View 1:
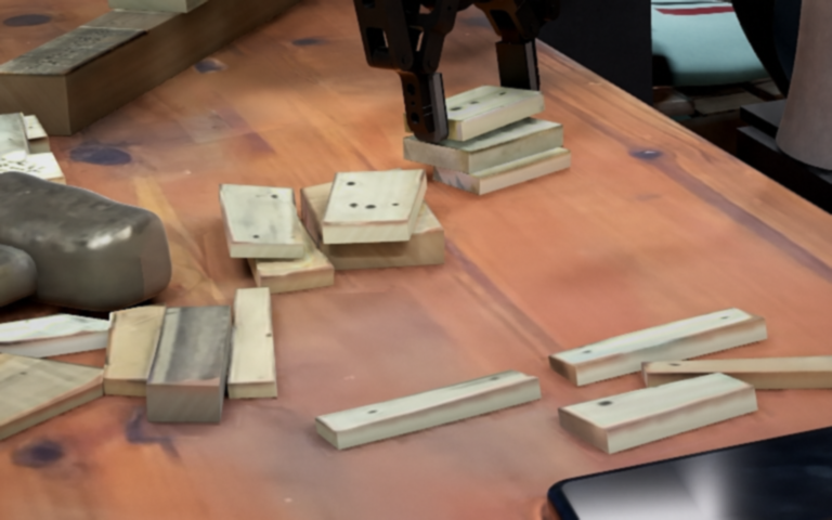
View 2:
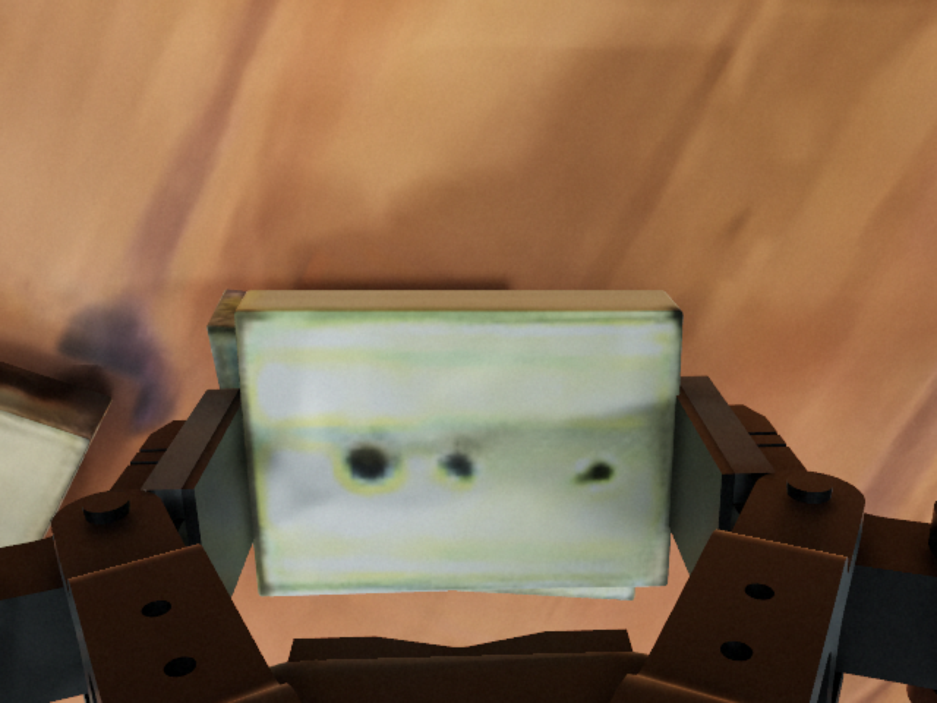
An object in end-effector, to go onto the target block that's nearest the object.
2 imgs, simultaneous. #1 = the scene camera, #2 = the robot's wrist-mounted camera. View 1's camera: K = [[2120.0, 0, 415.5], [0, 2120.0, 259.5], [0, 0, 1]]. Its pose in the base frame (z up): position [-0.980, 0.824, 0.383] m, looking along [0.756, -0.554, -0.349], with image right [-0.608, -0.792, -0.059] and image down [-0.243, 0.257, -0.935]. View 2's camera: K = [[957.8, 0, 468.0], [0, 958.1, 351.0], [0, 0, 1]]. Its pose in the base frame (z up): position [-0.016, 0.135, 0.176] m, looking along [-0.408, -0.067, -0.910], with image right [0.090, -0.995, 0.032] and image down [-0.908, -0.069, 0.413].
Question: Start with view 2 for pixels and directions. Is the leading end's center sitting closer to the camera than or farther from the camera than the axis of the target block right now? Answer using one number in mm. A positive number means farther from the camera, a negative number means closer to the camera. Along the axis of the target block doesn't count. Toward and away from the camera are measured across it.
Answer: -10.0
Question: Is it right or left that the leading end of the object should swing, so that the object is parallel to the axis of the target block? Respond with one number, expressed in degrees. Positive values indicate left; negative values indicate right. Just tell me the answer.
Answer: 1
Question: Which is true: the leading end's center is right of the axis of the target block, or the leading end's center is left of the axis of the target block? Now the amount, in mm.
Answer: right, 3.7 mm
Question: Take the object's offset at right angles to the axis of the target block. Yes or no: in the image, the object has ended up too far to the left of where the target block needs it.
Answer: No
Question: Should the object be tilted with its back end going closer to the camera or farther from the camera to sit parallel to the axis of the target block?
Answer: farther
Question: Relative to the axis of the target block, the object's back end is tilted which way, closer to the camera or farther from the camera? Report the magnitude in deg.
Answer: closer, 4 degrees
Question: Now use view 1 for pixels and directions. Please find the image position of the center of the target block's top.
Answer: (483, 130)
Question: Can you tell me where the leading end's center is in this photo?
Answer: (474, 121)
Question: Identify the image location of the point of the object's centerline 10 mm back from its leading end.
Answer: (472, 104)
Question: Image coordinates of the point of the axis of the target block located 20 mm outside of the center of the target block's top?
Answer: (481, 96)
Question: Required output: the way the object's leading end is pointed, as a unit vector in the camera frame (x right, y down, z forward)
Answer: [0.13, 0.94, 0.31]
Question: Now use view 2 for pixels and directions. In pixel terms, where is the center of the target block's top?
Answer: (436, 474)
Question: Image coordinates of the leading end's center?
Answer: (457, 428)
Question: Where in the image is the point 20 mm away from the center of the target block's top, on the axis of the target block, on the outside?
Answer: (436, 545)
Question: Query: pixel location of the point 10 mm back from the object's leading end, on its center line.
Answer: (457, 456)
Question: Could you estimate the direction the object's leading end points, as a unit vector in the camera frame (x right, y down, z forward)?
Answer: [-0.01, -0.34, 0.94]
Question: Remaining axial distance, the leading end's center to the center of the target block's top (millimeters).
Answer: 2.5 mm
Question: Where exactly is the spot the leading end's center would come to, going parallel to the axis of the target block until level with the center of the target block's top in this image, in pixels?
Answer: (457, 420)
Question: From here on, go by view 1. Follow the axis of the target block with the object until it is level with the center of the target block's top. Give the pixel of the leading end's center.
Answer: (475, 126)
